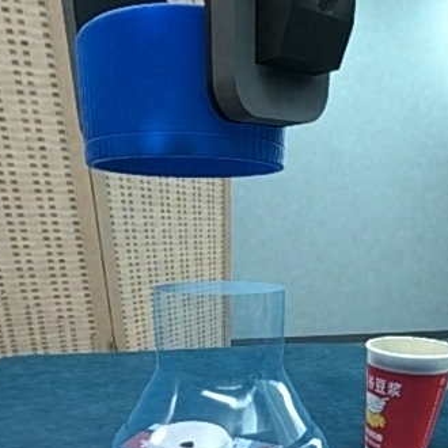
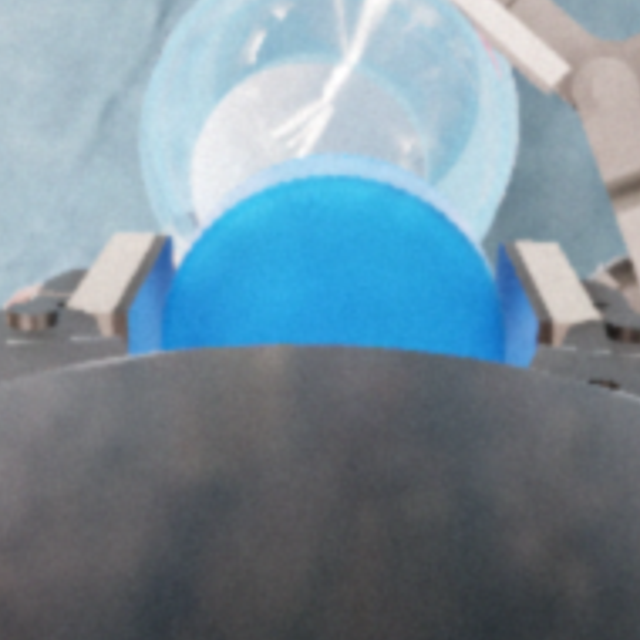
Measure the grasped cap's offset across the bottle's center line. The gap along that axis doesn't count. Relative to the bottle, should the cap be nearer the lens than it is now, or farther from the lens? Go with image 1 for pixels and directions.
Farther

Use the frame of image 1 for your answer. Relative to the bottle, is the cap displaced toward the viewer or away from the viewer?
Toward the viewer

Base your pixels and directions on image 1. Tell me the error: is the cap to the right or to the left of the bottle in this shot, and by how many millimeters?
To the left, 7 millimeters

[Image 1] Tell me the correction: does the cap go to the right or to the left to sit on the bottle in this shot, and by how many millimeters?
To the right, 7 millimeters

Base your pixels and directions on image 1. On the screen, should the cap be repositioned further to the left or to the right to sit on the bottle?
It should be repositioned further to the right.
